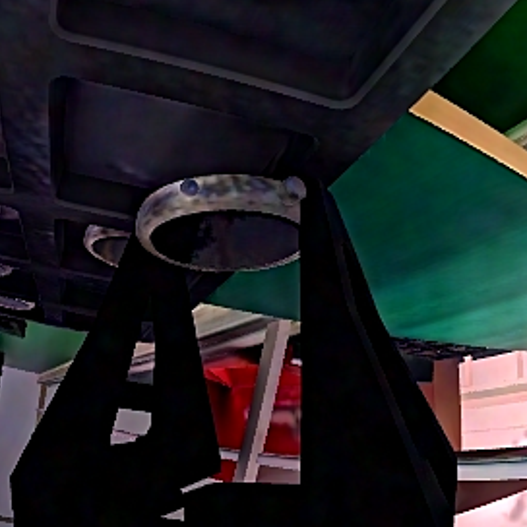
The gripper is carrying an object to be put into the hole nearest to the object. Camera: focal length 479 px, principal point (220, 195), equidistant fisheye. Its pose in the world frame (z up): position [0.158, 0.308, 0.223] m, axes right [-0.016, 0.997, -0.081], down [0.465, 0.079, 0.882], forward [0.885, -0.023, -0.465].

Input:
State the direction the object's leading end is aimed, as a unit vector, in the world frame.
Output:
[0.00, -0.08, -1.00]

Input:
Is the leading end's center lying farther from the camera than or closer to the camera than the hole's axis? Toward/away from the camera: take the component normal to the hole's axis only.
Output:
closer

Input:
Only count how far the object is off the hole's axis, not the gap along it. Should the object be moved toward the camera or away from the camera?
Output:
away from the camera

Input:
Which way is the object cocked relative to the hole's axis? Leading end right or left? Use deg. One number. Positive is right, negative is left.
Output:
-5

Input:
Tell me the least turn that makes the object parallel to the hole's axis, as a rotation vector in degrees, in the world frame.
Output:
[5, 0, 0]

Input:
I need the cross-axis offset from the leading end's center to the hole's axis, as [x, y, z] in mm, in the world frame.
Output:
[3.3, -18.5, 0.0]
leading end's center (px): (229, 214)
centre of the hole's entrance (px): (162, 176)
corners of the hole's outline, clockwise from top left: (49, 73), (323, 139), (233, 240), (53, 203)
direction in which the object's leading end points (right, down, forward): [0.00, -0.89, 0.46]
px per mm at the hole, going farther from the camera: 1.8

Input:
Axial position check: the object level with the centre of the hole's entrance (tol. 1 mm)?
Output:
no
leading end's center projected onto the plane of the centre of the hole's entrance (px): (232, 176)
